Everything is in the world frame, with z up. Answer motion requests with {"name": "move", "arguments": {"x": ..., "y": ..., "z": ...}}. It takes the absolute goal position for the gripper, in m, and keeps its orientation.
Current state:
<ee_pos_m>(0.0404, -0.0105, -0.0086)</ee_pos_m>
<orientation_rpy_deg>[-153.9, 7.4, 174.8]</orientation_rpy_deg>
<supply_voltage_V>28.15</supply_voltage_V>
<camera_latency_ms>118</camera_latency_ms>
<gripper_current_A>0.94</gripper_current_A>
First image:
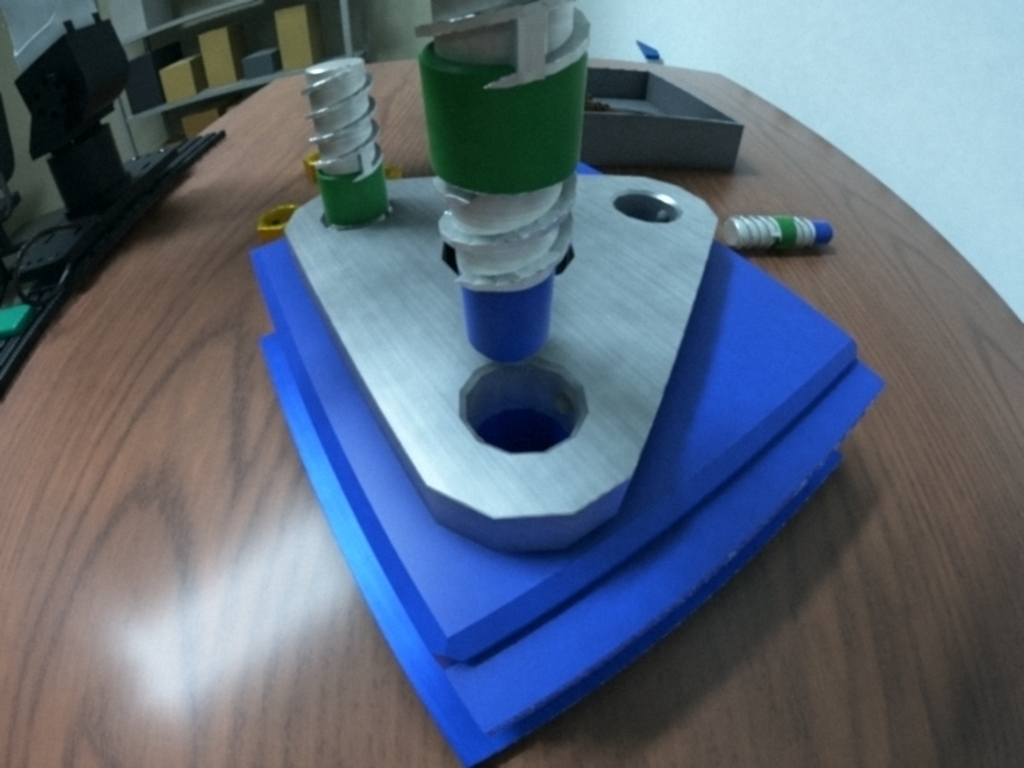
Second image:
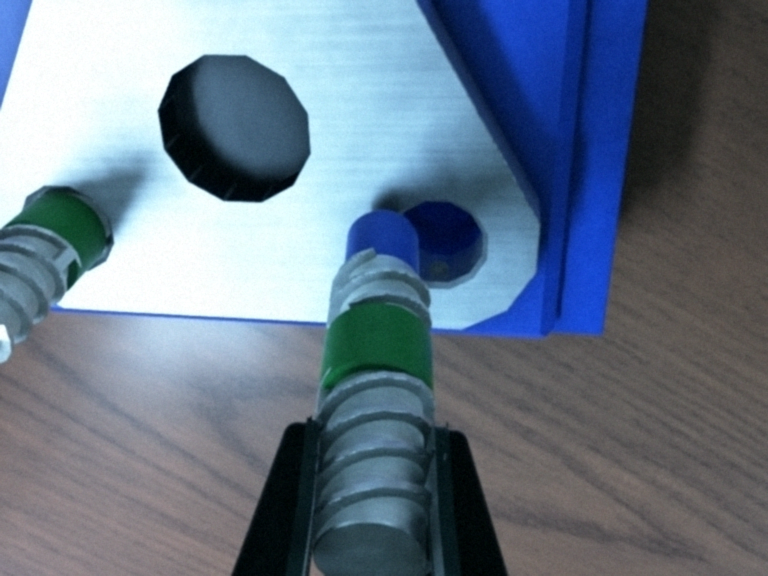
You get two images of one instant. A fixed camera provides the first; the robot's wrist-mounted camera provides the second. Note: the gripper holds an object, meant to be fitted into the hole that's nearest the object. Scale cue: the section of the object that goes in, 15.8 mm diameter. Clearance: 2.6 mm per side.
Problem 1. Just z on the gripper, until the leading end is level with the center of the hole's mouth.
{"name": "move", "arguments": {"x": 0.0404, "y": -0.0105, "z": -0.0129}}
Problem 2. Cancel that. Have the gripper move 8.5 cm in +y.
{"name": "move", "arguments": {"x": 0.0404, "y": 0.0745, "z": -0.0086}}
